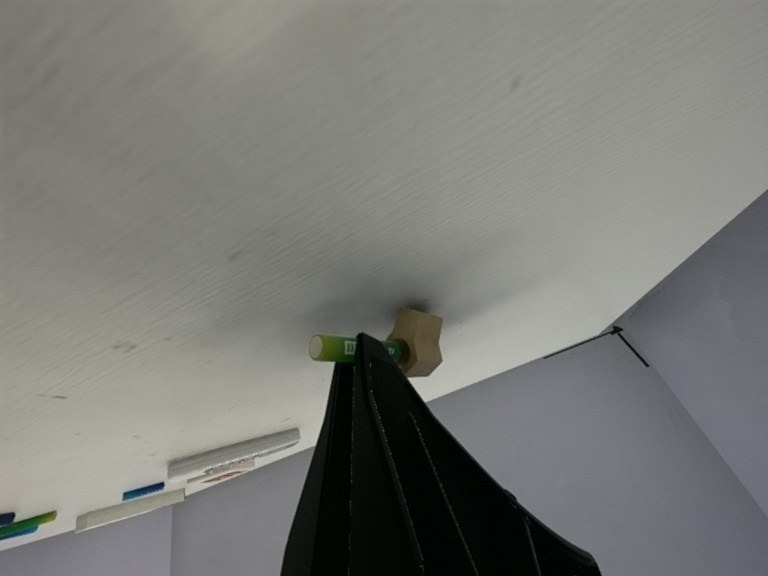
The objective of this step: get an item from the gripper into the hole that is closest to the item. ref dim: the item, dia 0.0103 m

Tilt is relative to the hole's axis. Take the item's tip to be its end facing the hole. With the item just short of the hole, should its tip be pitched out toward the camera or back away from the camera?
Back away from the camera

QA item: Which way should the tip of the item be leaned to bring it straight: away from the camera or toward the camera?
The tip should be leaned 5° away from the camera.
